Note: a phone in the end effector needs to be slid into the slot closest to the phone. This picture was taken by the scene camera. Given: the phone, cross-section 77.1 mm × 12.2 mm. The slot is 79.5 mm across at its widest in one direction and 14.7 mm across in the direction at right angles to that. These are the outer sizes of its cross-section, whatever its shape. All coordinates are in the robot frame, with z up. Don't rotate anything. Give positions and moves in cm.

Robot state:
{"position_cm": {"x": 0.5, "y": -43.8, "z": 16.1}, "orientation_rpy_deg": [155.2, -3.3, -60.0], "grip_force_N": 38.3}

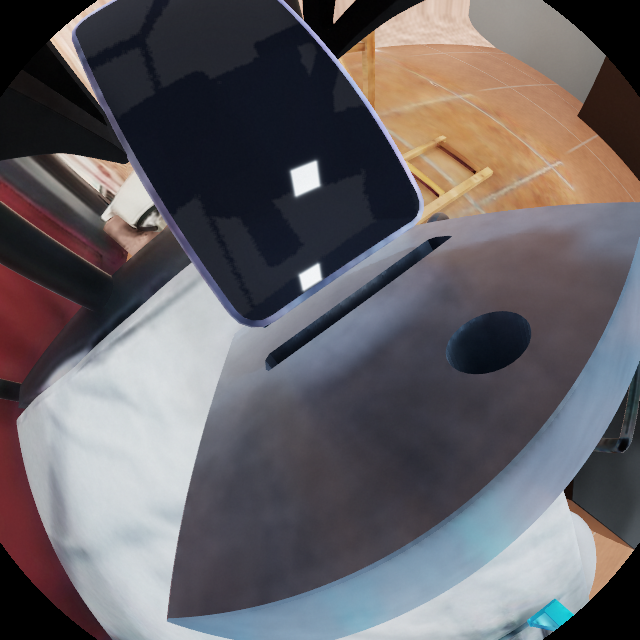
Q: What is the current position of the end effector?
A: {"x": 0.5, "y": -43.8, "z": 16.1}
